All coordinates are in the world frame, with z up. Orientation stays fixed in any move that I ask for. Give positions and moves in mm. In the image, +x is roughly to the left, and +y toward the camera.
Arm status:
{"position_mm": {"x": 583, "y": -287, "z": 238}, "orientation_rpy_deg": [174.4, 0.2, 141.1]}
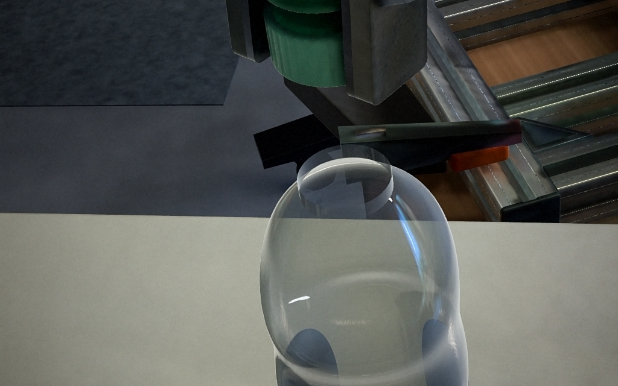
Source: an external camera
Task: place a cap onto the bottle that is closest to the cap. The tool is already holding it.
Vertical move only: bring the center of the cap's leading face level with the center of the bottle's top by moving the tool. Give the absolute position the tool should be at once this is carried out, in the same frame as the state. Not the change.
{"x": 583, "y": -287, "z": 200}
